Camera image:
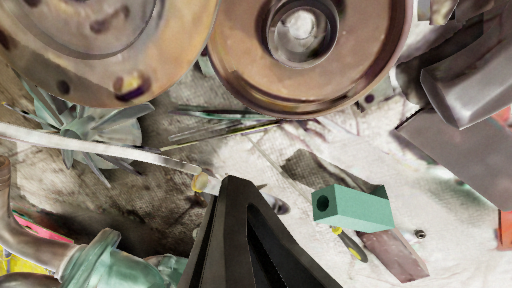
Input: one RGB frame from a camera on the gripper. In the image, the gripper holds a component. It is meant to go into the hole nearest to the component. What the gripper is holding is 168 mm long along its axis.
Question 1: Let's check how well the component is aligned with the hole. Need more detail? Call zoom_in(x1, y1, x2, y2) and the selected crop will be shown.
zoom_in(260, 160, 380, 280)
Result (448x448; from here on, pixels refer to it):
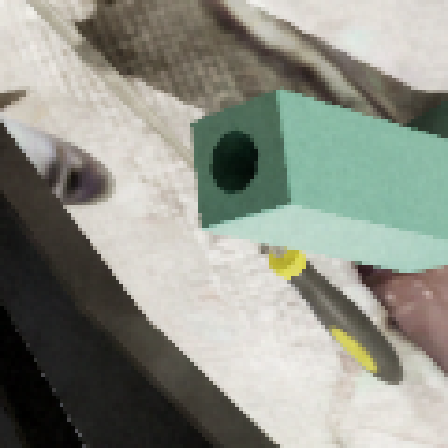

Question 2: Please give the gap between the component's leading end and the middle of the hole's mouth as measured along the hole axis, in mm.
34.9 mm

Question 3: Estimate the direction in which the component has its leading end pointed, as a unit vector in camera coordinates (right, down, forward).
[0.76, 0.34, 0.56]

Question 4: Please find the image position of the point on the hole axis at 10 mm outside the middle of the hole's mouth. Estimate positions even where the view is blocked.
(189, 151)

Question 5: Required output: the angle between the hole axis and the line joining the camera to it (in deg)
45 degrees

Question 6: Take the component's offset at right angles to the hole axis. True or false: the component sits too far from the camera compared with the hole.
False

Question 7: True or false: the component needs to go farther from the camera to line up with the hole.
True

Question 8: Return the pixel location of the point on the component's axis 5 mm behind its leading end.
(80, 179)

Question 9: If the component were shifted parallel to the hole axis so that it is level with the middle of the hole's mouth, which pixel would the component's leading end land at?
(281, 224)

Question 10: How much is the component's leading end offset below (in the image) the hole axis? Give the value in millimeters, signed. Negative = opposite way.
7.9

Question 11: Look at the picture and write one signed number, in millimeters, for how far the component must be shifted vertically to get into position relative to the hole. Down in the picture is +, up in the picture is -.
-7.9 mm

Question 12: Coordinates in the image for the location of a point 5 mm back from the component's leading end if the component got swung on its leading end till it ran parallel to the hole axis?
(78, 181)

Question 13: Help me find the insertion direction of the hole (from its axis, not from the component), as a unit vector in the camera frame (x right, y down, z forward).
[0.82, 0.28, 0.49]

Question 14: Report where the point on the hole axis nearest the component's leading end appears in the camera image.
(66, 120)

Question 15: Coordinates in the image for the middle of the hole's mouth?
(233, 162)

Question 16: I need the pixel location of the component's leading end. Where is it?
(106, 187)
